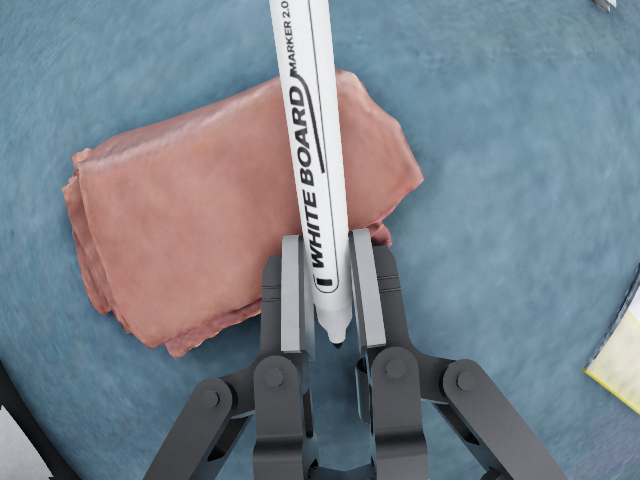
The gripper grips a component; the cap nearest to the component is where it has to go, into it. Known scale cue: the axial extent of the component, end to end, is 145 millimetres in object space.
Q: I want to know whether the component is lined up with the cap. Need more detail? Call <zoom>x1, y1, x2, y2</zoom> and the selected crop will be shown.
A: <zoom>260, 280, 400, 420</zoom>
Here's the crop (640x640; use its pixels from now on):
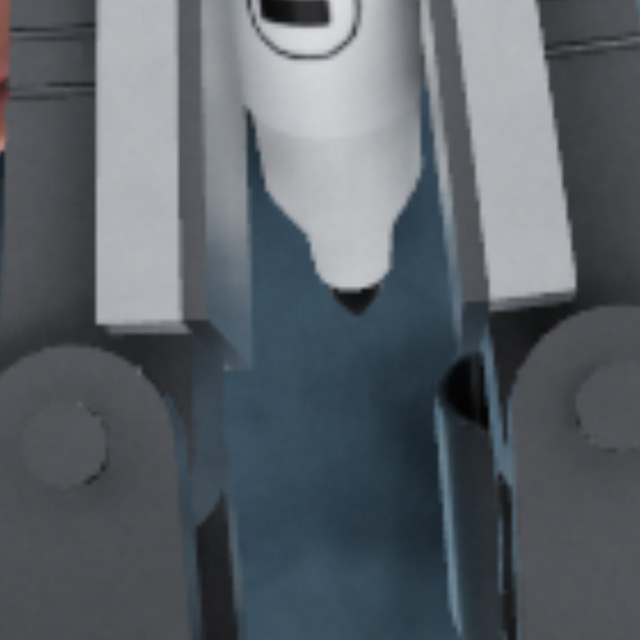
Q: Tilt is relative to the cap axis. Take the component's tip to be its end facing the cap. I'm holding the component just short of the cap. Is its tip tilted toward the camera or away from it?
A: Away from the camera.
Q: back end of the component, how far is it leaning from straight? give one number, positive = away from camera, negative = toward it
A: -14°
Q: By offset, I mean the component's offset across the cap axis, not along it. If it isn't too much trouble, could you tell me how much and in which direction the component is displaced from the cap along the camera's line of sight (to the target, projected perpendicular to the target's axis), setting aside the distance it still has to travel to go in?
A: 3.0 mm toward the camera
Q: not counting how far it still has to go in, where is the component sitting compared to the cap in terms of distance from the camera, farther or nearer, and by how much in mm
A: nearer, 3.0 mm
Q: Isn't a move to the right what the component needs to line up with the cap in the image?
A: Yes
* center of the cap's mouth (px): (513, 384)
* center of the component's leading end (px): (357, 309)
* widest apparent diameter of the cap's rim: 138 px
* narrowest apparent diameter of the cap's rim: 80 px
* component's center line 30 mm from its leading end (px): (329, 42)
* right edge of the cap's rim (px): (582, 376)
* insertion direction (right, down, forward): [0.12, 0.97, 0.23]
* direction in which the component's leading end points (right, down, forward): [0.11, 0.88, 0.46]
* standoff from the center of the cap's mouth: 12.2 mm
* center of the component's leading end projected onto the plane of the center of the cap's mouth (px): (370, 417)
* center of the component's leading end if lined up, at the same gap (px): (506, 276)
